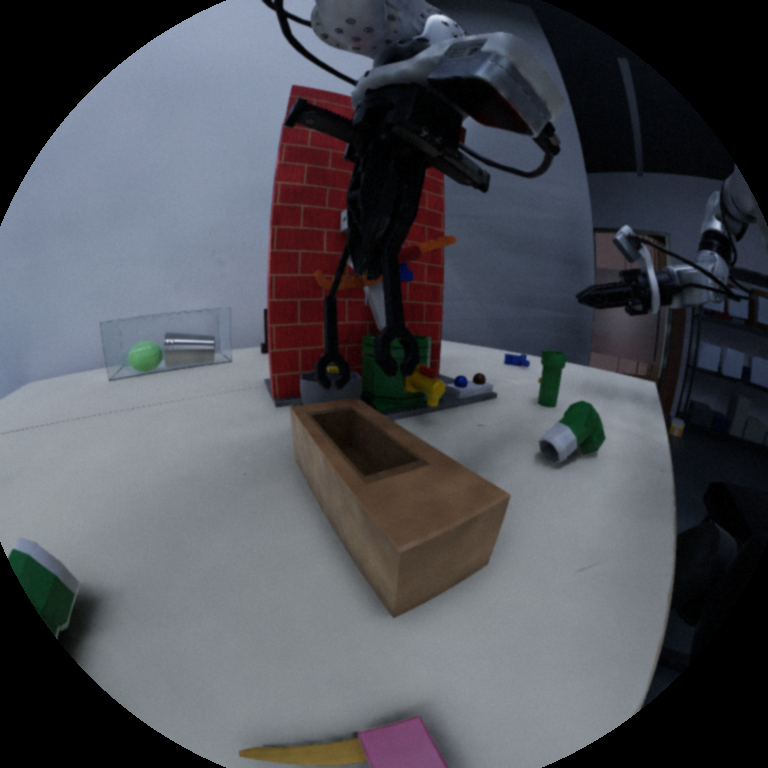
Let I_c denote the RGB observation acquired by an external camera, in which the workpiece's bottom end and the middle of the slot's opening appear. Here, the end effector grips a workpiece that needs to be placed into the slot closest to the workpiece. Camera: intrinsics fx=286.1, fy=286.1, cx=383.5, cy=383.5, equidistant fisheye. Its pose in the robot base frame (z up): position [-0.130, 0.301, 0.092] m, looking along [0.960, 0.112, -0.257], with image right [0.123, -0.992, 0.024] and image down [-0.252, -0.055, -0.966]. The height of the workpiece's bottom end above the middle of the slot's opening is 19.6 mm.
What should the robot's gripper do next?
Swing the workpiece's tail end 4° right and 20° closer to the camera, pivoting on its lower end. Roll it 8° clockwise, as seen from its tail end. Shift the workpiece 2.3 mm left and 15.5 mm closer to the camera. Then guide it straight in.
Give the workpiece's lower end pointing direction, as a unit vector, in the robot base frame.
[-0.33, -0.13, -0.94]
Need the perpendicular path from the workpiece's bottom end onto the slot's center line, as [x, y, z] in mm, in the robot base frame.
[-15.7, -0.9, 0.0]
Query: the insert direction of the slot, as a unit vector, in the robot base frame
[0.00, 0.00, -1.00]
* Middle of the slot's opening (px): [356, 434]
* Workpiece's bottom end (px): [360, 384]
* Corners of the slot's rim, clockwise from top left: [311, 415], [351, 409], [420, 460], [364, 476]
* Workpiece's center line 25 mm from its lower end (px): [358, 334]
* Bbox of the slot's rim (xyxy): [311, 409, 420, 476]
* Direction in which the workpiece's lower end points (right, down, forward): [0.07, 0.99, -0.09]
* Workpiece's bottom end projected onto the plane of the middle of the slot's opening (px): [360, 421]
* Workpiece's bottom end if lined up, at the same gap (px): [355, 393]
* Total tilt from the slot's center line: 21°
